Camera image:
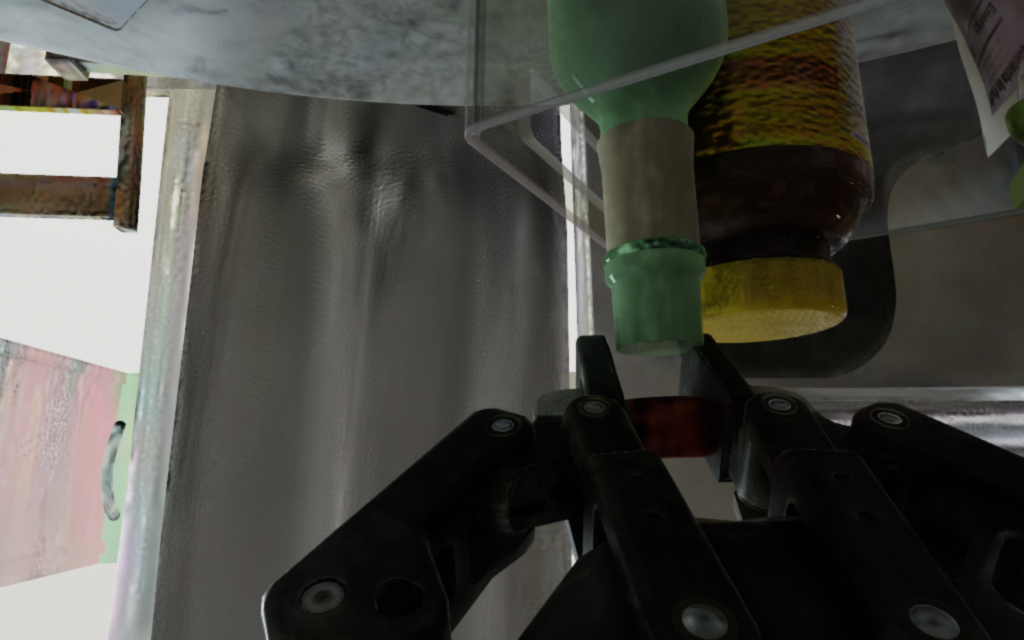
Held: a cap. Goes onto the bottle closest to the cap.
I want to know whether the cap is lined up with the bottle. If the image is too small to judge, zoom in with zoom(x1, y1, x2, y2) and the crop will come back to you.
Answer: zoom(550, 280, 720, 450)
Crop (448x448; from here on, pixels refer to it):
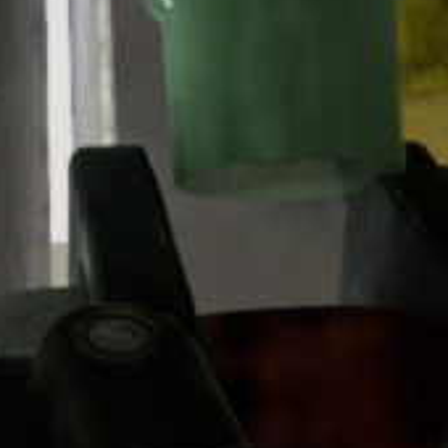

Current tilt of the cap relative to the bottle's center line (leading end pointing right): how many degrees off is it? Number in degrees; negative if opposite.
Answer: -1

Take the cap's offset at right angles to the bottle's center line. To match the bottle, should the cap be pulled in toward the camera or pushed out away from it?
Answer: Pushed out

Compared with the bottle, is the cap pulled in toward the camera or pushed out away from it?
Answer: Pulled in

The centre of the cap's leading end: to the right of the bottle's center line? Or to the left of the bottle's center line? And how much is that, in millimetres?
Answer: 2.1 mm left
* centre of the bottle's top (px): (288, 181)
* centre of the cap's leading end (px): (274, 321)
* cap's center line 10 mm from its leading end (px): (283, 432)
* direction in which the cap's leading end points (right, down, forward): [-0.03, -0.97, 0.23]
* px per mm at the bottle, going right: 10.8
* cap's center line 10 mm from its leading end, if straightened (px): (281, 432)
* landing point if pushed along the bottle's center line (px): (265, 173)
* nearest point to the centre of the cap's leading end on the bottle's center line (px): (297, 325)
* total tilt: 1°
